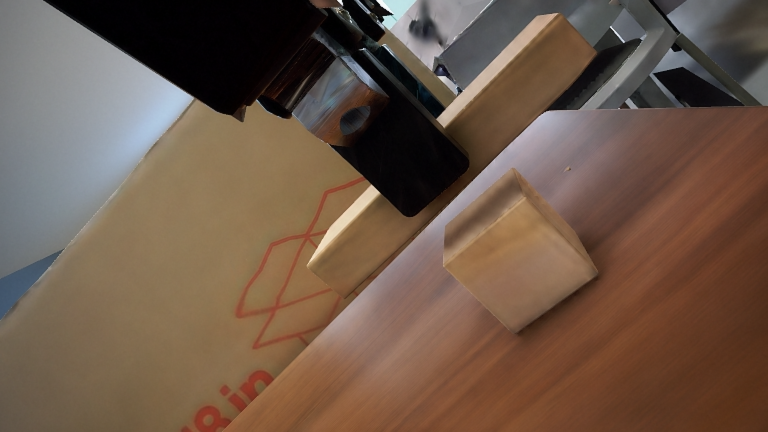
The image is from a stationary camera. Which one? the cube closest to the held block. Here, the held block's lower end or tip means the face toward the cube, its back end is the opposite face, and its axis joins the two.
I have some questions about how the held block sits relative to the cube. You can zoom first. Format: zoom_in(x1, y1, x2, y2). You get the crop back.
zoom_in(340, 0, 690, 350)
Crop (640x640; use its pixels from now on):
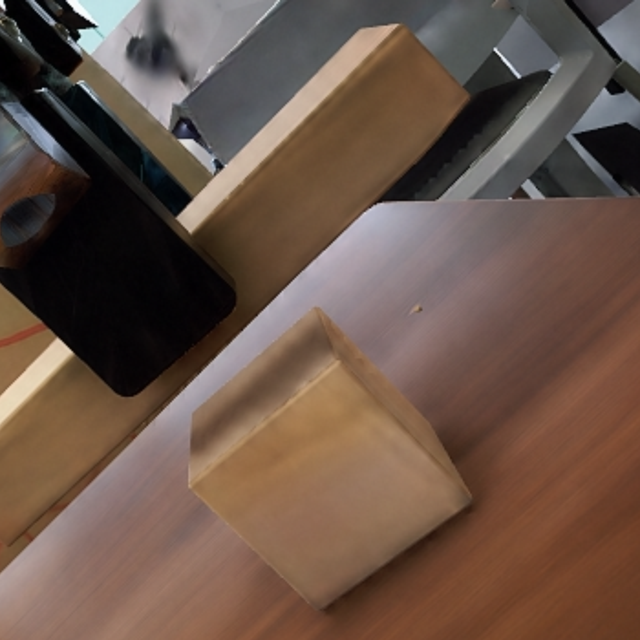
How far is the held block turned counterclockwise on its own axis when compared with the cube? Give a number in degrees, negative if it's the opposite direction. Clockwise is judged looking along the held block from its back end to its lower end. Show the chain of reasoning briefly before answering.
Across its lower end, its midline runs from (25, 505) to (453, 102)
Matched to the cube, that would run from (25, 504) to (454, 103)
So it's rolled about 1° counterclockwise
Answer: 1
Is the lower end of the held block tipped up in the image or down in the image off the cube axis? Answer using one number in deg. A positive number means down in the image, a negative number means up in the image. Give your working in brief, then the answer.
Lower end at (215, 326)
10 mm back along its center line: (168, 282)
If it were straight, that would be at (169, 281)
The difference has a component of 1.1 px down in the image
At about 6.68 px/mm, that's 1.1 / 6.68 = 0.2 mm
Its back end leans asin(0.2 / 10) = 1° that way, so its lower end points up in the image
Answer: -1
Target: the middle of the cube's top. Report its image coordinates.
(254, 389)
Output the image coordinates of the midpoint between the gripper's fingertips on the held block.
(190, 314)
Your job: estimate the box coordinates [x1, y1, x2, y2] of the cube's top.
[183, 300, 340, 489]
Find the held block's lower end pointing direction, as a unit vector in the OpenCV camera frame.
[0.73, 0.67, 0.16]
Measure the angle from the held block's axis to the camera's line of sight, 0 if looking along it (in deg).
78
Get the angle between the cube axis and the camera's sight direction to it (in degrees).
73
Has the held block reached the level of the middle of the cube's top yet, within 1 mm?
no
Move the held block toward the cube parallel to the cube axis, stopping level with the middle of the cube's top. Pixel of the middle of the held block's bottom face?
(265, 377)
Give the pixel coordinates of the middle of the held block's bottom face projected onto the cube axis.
(203, 339)
